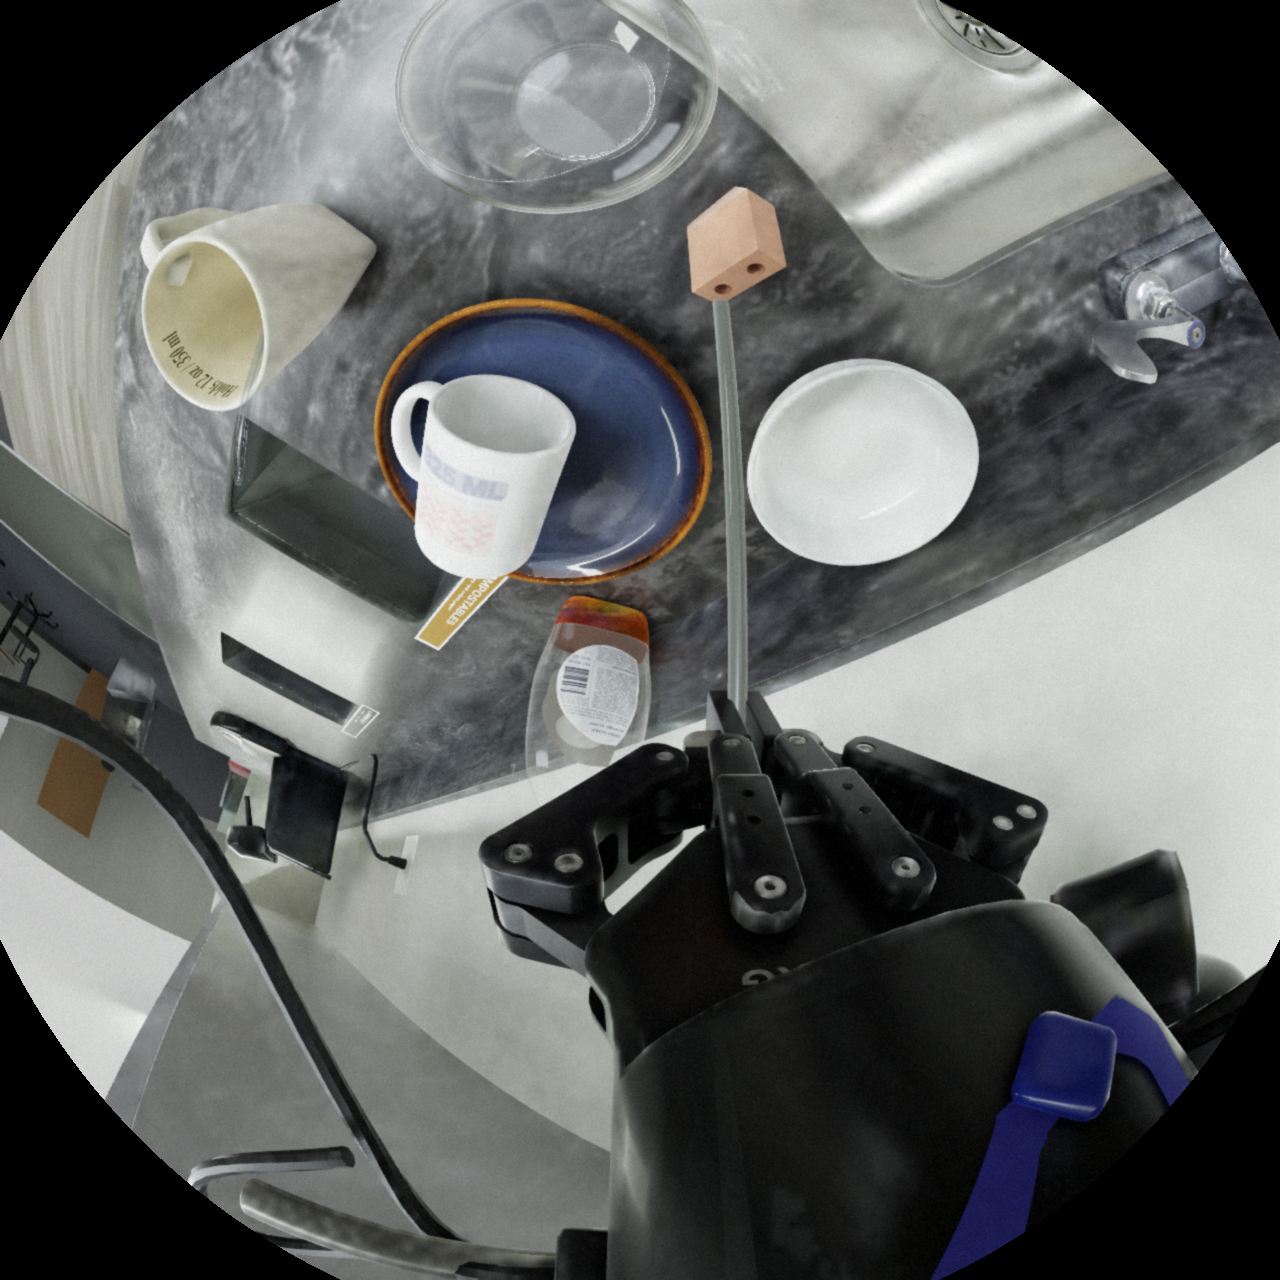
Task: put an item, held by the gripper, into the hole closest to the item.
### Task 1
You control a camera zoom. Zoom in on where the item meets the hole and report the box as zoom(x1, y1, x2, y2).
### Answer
zoom(670, 260, 770, 360)
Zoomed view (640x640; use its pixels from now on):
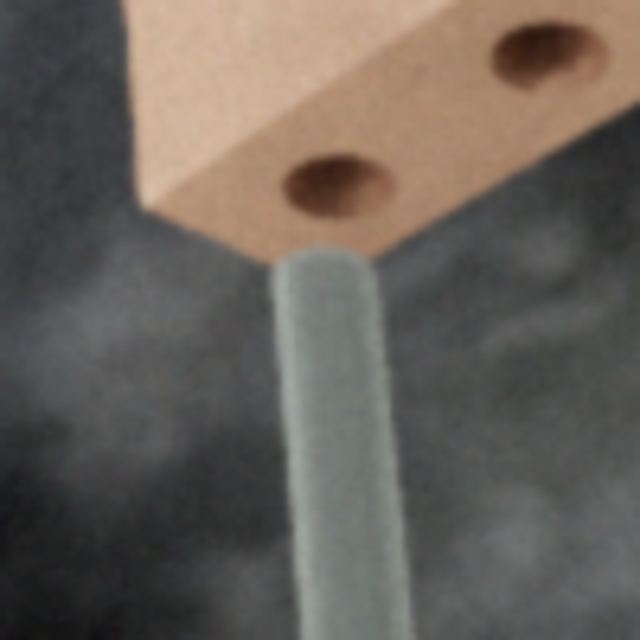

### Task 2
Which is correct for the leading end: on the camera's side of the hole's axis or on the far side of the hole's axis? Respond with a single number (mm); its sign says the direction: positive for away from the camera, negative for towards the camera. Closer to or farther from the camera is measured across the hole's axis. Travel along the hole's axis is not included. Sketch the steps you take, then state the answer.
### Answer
Leading end at (323,278), hole at (340,188)
Gap along the axis ≈ 3.2 mm
Pushed straight in, it lands at (320,241)
Its miss has a component of 51.8 px away from the camera
Scale that way ≈ 8.77 px/mm
Offset = 51.8 / 8.77 = 5.9 mm
=> 5.9

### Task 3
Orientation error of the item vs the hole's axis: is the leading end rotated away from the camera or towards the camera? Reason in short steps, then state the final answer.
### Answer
Leading end at (323,278)
20 mm back along its center line: (346,511)
If it were straight, that would be at (346,525)
The difference has a component of 13.6 px towards the camera
At about 8.02 px/mm, that's 13.6 / 8.02 = 1.7 mm
Its rear end leans asin(1.7 / 20) = 5° that way, so its leading end points away from the camera
=> away

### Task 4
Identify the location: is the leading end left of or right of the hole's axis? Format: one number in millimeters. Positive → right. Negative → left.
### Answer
-1.6

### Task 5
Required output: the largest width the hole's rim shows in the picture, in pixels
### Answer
115 px

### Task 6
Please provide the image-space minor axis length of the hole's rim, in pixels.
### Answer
65 px

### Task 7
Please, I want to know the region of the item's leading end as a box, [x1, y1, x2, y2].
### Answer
[272, 246, 375, 308]

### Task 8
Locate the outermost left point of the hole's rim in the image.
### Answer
(282,191)

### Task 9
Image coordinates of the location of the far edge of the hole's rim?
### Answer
(343,220)

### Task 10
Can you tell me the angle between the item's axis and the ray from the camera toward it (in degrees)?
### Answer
49 degrees

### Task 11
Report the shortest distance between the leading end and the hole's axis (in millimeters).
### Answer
6.1 mm
